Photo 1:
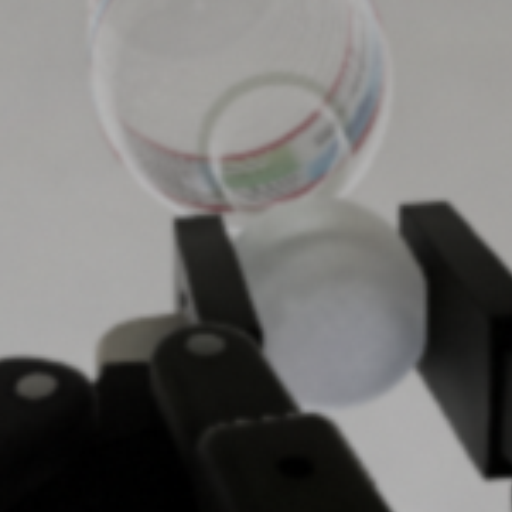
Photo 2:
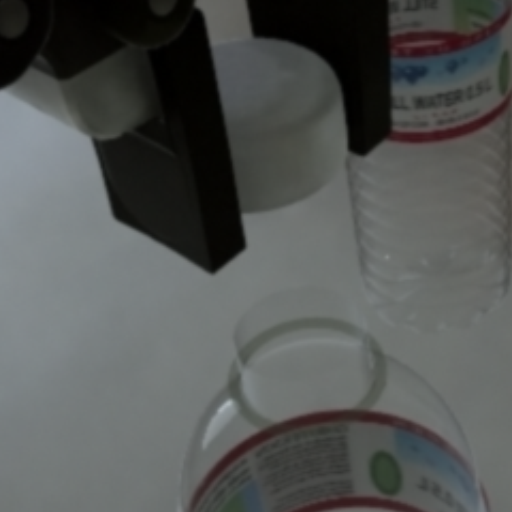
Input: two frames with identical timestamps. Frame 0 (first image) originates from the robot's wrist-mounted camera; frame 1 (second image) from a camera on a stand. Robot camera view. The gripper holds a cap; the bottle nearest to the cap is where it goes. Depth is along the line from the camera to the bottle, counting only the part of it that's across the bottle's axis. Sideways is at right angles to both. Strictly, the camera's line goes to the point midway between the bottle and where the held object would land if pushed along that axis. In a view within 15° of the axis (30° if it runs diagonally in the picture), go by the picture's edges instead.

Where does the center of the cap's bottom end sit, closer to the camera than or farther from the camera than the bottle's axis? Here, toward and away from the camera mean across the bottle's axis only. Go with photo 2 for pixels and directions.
Farther
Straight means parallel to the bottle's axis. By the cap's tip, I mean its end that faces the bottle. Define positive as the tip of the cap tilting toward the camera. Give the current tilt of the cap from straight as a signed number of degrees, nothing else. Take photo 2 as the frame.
-1.6
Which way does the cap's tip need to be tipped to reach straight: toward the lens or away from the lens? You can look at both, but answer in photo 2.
Toward the lens, by 1.6°.
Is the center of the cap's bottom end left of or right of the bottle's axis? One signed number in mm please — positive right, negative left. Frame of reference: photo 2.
-2
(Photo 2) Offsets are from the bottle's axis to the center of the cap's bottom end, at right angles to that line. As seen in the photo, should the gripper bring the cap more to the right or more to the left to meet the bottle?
It should bring it more to the right.
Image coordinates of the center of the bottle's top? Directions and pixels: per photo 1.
[286, 169]
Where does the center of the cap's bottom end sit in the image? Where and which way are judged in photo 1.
[314, 288]
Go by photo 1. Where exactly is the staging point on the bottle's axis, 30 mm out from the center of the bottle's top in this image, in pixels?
[325, 245]
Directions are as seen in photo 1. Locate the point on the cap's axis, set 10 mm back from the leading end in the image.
[329, 319]
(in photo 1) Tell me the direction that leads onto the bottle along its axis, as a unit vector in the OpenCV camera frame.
[-0.02, -0.30, 0.95]
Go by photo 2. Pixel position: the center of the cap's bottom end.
[252, 153]
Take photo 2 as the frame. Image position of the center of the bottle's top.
[299, 332]
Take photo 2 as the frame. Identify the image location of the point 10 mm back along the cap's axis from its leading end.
[243, 96]
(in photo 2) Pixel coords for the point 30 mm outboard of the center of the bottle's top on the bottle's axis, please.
[271, 188]
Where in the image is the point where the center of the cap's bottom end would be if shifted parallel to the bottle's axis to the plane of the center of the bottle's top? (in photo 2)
[285, 312]
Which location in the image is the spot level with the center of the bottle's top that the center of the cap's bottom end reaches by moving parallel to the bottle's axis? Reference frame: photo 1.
[273, 198]
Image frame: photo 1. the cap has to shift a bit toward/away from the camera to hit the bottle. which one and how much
toward, 4 mm
